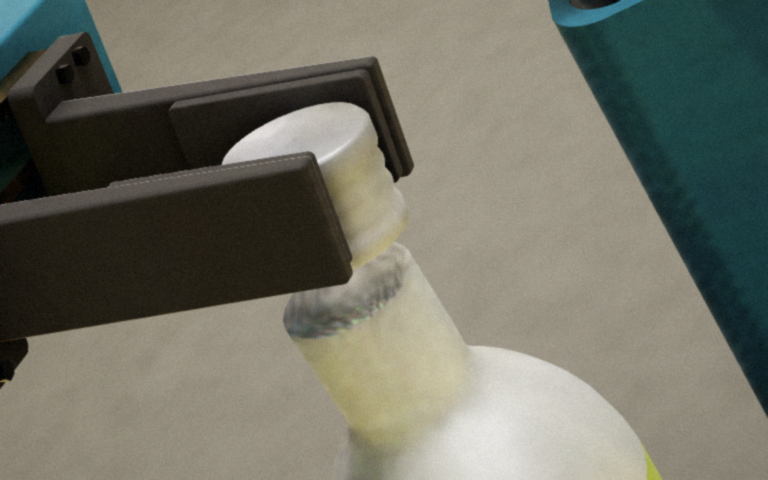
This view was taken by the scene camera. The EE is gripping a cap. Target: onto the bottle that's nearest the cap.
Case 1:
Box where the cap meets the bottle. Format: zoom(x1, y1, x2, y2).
zoom(200, 130, 550, 480)
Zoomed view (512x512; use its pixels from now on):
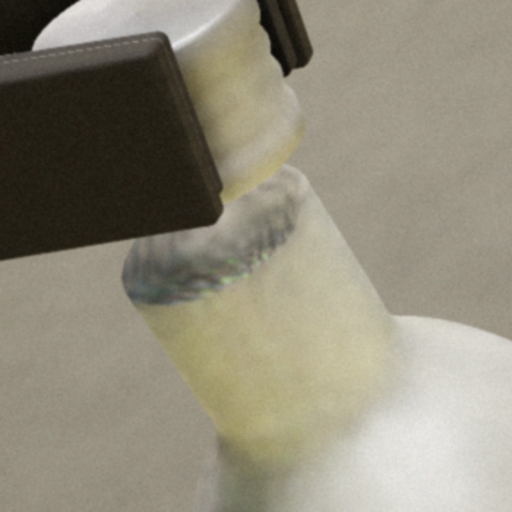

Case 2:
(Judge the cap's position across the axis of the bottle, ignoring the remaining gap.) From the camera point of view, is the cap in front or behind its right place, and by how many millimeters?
In front, 1.4 mm

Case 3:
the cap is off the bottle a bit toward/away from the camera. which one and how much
toward, 1.4 mm

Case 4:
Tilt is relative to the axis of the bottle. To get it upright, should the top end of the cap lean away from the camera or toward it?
toward

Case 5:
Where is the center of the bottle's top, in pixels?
(215, 234)

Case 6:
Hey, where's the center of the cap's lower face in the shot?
(200, 169)

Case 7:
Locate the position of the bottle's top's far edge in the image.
(187, 190)

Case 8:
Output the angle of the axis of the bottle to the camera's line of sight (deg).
60 degrees

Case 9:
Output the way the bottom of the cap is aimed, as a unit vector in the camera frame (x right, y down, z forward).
[0.36, 0.84, 0.40]

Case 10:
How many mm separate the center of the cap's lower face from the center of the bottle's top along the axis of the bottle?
9.8 mm

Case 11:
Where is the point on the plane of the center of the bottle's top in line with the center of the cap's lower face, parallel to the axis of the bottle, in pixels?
(237, 226)
